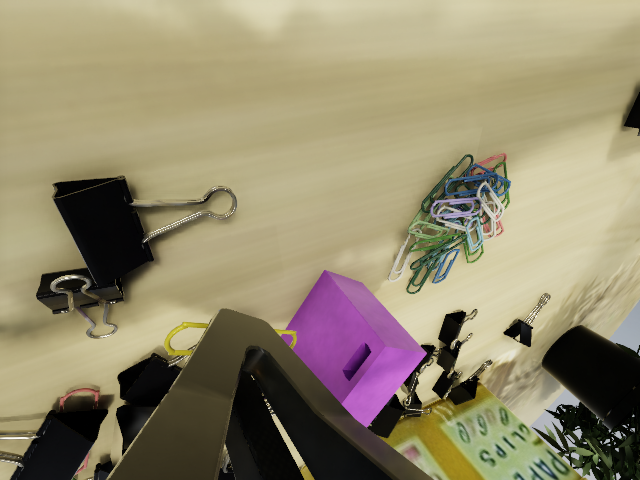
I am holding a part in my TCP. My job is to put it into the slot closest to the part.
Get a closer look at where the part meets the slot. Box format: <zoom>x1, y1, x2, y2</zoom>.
<zoom>280, 290, 400, 410</zoom>
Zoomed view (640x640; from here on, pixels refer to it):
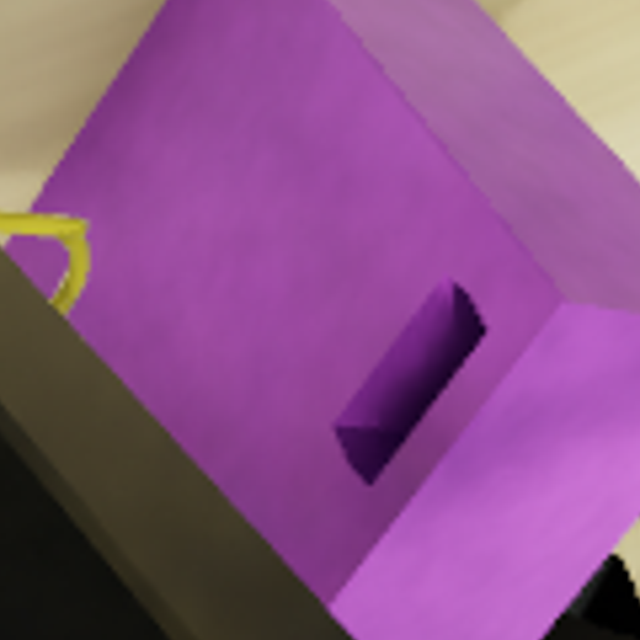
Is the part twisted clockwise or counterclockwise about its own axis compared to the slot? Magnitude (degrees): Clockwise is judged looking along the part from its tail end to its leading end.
3 degrees counterclockwise
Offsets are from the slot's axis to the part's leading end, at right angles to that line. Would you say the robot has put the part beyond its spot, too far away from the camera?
Yes
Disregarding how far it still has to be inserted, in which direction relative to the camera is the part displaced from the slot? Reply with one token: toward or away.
away
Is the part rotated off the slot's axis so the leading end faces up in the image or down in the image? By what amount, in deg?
4 degrees up
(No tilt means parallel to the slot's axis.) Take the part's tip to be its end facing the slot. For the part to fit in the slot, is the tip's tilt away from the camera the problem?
Yes
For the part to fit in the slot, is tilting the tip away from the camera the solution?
No
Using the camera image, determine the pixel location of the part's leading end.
(75,295)
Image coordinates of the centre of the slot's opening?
(407,379)
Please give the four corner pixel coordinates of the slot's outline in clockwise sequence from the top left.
(449,267), (492,325), (365,492), (328,430)
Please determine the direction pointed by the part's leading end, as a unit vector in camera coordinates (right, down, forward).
[0.67, 0.27, 0.69]
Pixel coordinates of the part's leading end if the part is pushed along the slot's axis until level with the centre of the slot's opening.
(384,335)
